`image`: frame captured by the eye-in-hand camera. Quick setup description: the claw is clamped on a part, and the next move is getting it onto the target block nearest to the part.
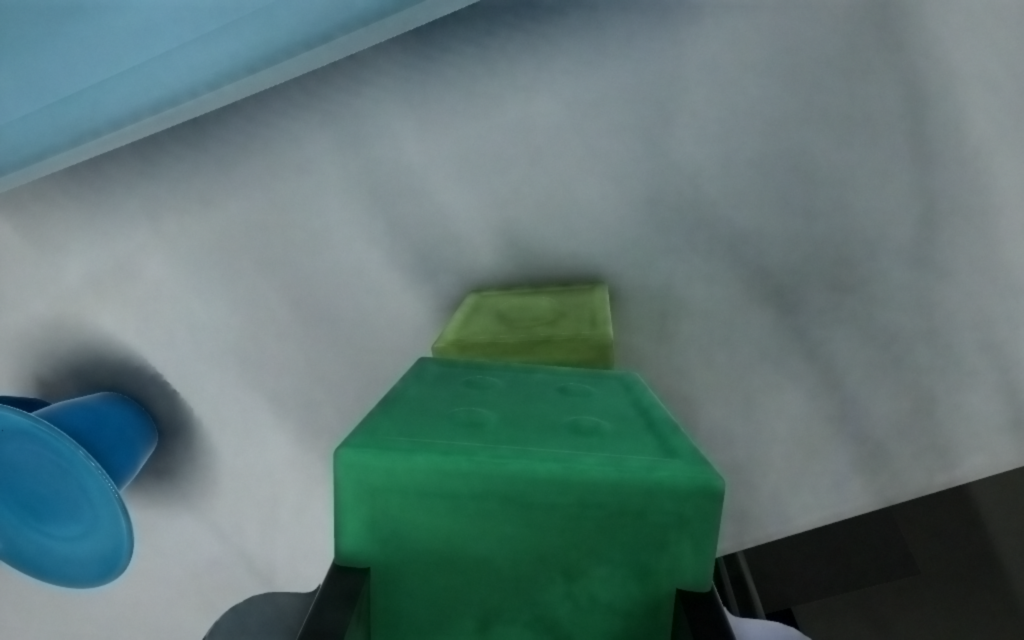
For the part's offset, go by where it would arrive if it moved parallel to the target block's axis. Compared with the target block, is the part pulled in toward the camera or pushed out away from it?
Pulled in

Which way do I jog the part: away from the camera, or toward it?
away

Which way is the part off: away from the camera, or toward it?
toward

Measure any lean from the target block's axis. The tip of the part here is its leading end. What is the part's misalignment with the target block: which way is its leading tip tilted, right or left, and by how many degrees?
Left, 4 degrees

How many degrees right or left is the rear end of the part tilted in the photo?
4° right.

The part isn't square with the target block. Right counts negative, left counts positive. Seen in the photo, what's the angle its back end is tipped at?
-4°

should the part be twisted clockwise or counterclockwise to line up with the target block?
counterclockwise

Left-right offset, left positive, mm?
-1 mm

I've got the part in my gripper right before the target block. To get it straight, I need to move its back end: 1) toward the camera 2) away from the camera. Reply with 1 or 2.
2
